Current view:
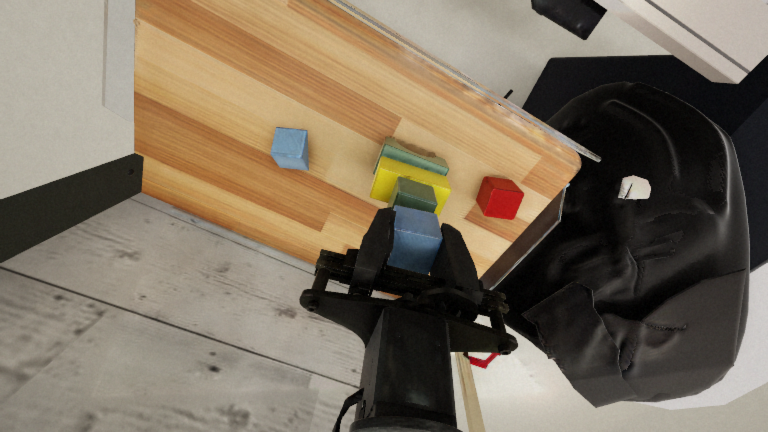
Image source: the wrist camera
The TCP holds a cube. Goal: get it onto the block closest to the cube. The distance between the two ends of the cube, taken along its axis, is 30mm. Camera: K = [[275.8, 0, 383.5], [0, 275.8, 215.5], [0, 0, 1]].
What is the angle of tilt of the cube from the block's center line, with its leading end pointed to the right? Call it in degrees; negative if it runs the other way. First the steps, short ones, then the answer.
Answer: Leading end at [410, 226]
30 mm back along its center line: [412, 253]
If it were straight, that would be at [412, 253]
The difference has a component of 0.2 px to the left
At about 1.71 px/mm, that's 0.2 / 1.71 = 0.1 mm
Its tail end leans asin(0.1 / 30) = 0° that way
Final answer: 0
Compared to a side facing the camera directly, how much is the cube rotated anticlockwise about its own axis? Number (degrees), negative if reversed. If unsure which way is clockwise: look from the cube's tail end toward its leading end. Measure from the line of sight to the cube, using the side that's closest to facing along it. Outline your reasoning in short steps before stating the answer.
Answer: Across its leading end, its midline runs from [389, 222] to [431, 231]
Square to the camera, that would run from [389, 228] to [432, 225]
So it's rolled about 18° clockwise
Final answer: -18
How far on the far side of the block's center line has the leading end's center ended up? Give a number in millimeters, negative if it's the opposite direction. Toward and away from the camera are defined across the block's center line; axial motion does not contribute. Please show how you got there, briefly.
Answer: Leading end at [410, 226], block at [410, 215]
Gap along the axis ≈ 8.5 mm
Pushed straight on, it lands at [410, 220]
Its miss has a component of 5.1 px further from the camera
Scale that way ≈ 1.23 px/mm
Offset = 5.1 / 1.23 = 4.1 mm
Final answer: 4.1
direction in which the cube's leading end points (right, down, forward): [0.06, -0.48, 0.88]
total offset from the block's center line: 4.2 mm
